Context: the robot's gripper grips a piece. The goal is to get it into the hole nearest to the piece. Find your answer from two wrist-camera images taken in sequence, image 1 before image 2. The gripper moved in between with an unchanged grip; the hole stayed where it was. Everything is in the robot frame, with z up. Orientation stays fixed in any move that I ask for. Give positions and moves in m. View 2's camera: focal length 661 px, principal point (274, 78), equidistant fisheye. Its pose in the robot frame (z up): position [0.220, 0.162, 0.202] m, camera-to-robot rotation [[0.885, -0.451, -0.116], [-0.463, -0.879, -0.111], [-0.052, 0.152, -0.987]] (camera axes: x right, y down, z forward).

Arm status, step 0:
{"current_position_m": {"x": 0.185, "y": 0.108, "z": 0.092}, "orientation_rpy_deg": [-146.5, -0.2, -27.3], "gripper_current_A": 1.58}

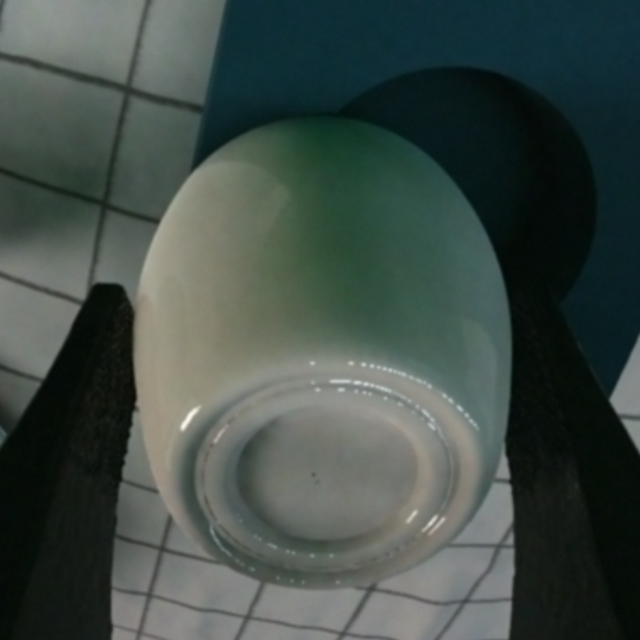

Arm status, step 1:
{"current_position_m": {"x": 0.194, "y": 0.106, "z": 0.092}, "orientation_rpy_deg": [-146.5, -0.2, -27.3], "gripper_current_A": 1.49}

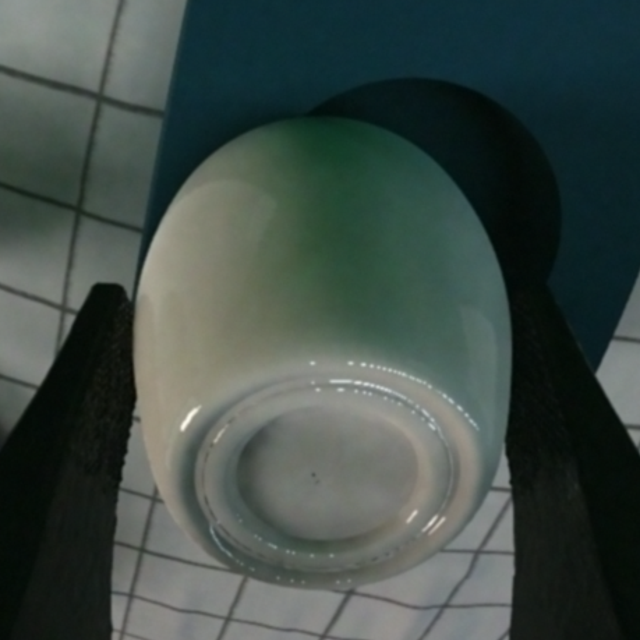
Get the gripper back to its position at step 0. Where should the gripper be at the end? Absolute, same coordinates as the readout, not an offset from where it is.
{"x": 0.185, "y": 0.108, "z": 0.092}
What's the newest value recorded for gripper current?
1.49 A
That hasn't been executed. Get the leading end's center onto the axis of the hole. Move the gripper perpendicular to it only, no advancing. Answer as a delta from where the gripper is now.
{"x": 0.022, "y": -0.002, "z": 0.000}
